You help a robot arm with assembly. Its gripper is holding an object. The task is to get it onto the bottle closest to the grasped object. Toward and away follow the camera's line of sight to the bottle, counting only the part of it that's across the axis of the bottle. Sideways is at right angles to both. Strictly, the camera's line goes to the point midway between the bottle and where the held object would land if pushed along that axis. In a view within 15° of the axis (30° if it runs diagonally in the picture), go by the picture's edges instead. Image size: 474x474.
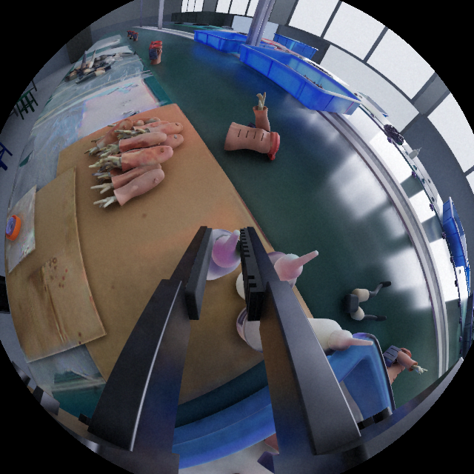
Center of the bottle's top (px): (225, 243)
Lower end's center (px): (225, 254)
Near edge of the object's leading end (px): (219, 266)
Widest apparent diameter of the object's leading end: 28 px
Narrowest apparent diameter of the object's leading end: 27 px
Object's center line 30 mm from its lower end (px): (233, 236)
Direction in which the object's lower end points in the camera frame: [-0.18, 0.34, 0.92]
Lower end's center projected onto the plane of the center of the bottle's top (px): (225, 254)

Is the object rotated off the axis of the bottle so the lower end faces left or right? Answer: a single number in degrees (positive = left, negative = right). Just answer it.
-1

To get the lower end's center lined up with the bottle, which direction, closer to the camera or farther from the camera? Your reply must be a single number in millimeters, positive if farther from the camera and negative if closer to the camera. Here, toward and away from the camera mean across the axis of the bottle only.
+6

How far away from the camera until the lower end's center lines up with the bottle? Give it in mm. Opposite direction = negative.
+6

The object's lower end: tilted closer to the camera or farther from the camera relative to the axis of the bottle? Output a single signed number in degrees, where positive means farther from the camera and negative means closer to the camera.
0
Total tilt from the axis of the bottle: 1°
